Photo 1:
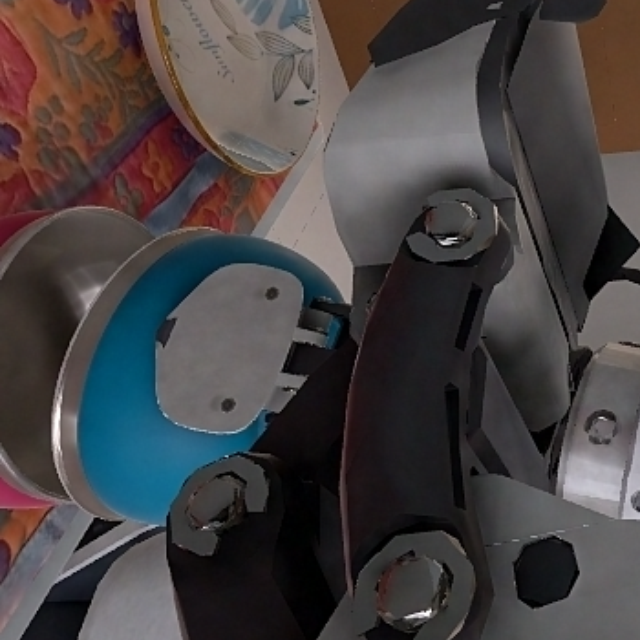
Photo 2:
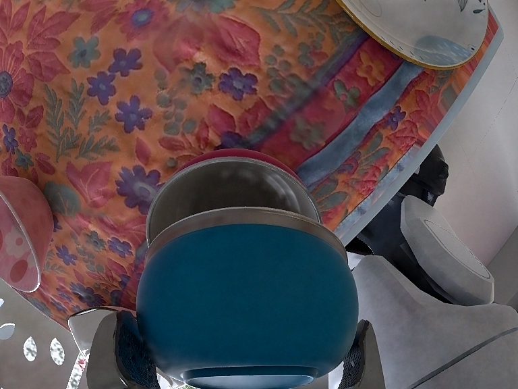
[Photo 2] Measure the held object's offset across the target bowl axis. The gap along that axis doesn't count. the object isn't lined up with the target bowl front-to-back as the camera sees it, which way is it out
back, away from the camera
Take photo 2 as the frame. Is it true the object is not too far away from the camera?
No
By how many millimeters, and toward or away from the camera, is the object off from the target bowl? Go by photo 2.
9 mm away from the camera.
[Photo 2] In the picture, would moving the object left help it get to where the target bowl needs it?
Yes
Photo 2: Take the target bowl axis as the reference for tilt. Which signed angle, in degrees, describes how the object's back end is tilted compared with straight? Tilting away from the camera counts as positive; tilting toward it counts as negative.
+14°
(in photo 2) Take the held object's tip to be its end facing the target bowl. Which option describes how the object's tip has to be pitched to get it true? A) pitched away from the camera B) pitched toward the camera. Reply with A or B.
A
